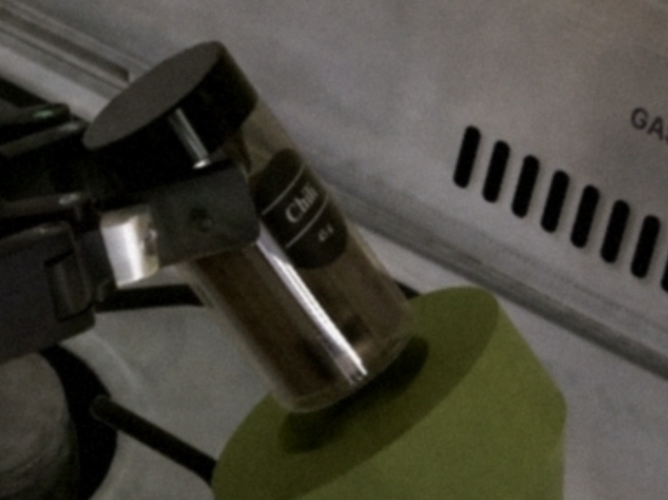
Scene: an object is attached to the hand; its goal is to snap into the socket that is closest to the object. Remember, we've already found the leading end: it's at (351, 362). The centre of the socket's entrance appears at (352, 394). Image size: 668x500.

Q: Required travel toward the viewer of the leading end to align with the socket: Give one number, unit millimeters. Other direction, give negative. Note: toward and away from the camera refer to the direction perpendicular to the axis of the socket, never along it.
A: -8.9

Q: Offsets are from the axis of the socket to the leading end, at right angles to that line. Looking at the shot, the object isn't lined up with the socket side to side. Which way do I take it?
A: Left

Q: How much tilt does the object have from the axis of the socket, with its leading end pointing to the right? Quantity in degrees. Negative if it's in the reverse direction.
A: 0

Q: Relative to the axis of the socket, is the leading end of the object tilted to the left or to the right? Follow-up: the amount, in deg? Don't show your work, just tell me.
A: 0 deg
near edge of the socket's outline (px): (370, 420)
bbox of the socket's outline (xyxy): [276, 336, 428, 453]
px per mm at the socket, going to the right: 3.7
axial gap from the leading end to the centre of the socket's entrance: 10.5 mm
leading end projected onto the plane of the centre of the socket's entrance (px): (373, 393)
